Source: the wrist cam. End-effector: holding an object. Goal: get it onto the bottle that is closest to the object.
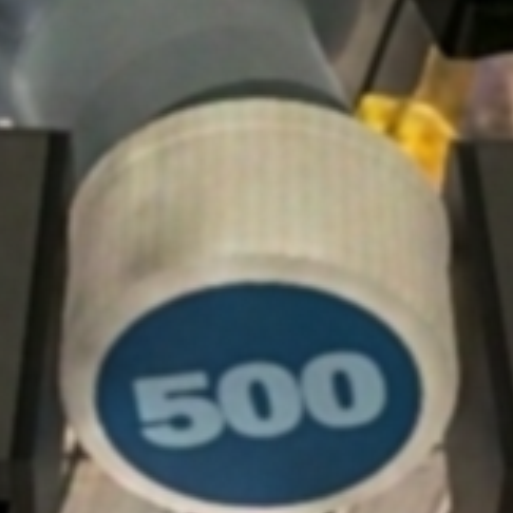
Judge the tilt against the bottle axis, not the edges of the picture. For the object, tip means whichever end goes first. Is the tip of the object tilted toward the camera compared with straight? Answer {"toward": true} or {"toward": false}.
{"toward": false}

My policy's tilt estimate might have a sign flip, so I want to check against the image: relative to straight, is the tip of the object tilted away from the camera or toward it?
The tip is tilted away from the camera.

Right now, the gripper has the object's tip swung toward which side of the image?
Right

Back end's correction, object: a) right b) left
a
